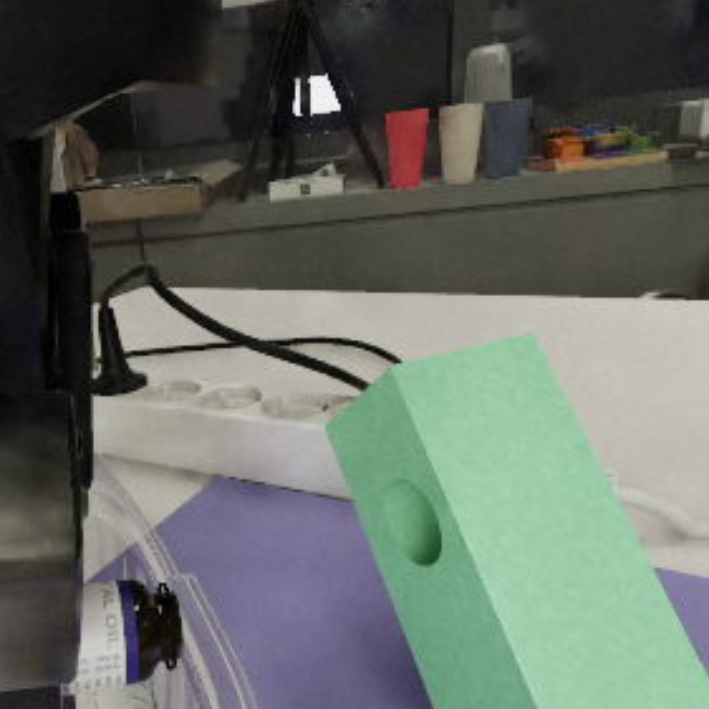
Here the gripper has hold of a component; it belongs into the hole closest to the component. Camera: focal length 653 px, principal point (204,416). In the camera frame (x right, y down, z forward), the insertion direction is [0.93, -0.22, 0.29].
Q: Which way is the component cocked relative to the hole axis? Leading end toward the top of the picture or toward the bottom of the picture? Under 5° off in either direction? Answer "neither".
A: down

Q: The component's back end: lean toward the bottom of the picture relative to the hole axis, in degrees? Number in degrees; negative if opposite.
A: -10

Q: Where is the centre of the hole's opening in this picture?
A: (411,522)

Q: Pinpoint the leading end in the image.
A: (176,624)

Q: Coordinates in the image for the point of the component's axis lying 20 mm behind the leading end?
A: (93,635)

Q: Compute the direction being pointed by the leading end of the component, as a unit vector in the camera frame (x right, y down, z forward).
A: [0.97, -0.06, 0.24]

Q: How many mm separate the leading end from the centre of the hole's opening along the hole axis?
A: 72 mm

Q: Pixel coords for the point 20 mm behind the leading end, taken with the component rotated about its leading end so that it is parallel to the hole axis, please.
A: (96,651)

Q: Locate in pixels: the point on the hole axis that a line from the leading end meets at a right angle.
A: (169,600)

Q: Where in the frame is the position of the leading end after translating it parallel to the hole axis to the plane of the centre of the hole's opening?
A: (420,542)
